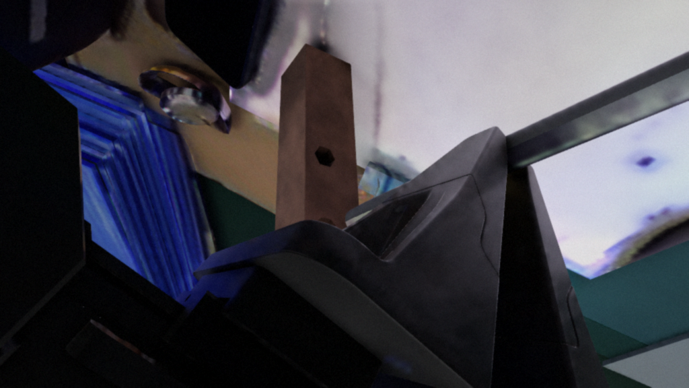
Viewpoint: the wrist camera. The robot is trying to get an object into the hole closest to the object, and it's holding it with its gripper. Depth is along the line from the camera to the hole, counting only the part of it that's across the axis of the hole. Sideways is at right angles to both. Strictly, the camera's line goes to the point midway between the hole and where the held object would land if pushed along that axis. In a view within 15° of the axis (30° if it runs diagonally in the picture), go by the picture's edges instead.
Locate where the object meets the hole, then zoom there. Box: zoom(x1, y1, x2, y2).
zoom(290, 170, 390, 270)
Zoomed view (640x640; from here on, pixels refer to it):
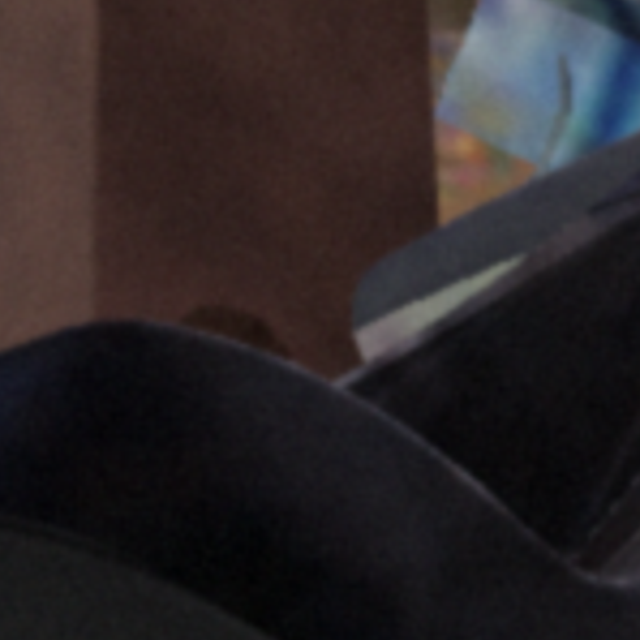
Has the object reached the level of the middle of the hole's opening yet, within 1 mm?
No
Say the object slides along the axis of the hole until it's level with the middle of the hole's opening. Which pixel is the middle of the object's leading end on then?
(253,414)
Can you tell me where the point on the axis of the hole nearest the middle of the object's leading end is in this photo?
(378,301)
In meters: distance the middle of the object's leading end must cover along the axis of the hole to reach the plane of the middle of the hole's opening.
0.0176 m
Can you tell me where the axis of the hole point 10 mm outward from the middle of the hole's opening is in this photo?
(312,339)
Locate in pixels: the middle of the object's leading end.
(402,333)
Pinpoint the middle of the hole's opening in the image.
(231,385)
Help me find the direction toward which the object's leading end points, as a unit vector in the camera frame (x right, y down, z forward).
[-0.58, 0.31, 0.75]
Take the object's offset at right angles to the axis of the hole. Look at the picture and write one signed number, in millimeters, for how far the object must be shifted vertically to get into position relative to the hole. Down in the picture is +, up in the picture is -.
-2.4 mm
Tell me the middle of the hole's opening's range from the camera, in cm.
16.8 cm
